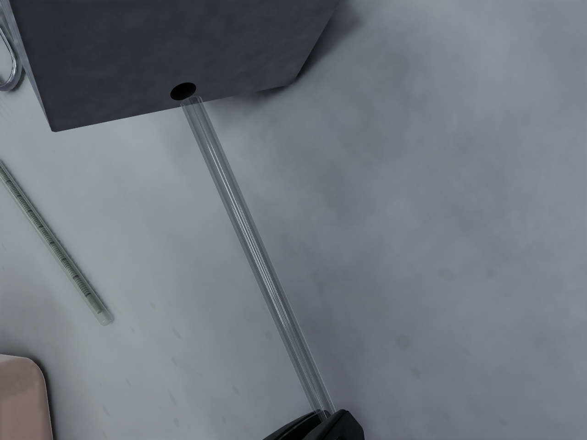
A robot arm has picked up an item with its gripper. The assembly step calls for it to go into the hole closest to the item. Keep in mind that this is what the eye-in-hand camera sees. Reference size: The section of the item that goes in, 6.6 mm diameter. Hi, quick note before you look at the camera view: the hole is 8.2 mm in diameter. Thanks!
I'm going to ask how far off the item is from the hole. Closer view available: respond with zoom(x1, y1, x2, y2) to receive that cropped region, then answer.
zoom(140, 70, 260, 190)
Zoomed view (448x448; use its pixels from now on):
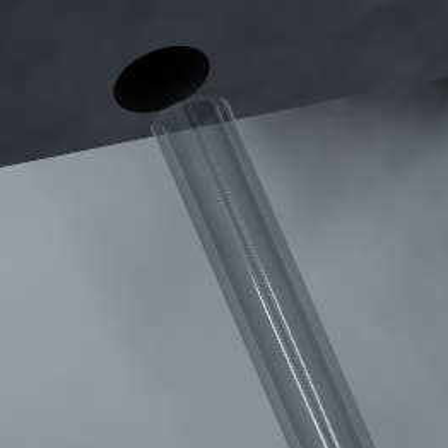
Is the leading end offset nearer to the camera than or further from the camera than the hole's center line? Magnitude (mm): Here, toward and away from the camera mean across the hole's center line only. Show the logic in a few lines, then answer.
Leading end at x=189, y=115, hole at x=162, y=80
Gap along the axis ≈ 2.7 mm
Pushed straight in, it lands at x=175, y=88
Its miss has a component of 13.3 px further from the camera
Scale that way ≈ 7.02 px/mm
Offset = 13.3 / 7.02 = 1.9 mm
Final answer: Further, 1.9 mm
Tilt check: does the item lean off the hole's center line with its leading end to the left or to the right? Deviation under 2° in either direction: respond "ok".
Right
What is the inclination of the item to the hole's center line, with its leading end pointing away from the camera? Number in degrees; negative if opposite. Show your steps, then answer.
Leading end at x=189, y=115
20 mm back along its center line: x=284, y=338
If it were straight, that would be at x=295, y=322
The difference has a component of 12.6 px further from the camera
At about 4.68 px/mm, that's 12.6 / 4.68 = 2.7 mm
Its rear end leans asin(2.7 / 20) = 8° that way, so its leading end points nearer to the camera
Final answer: -8
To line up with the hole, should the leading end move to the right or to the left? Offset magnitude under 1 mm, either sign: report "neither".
neither
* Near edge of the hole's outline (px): x=148, y=53
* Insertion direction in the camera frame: [-0.46, -0.87, 0.14]
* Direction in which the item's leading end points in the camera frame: [-0.40, -0.92, 0.02]
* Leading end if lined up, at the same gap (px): x=176, y=107
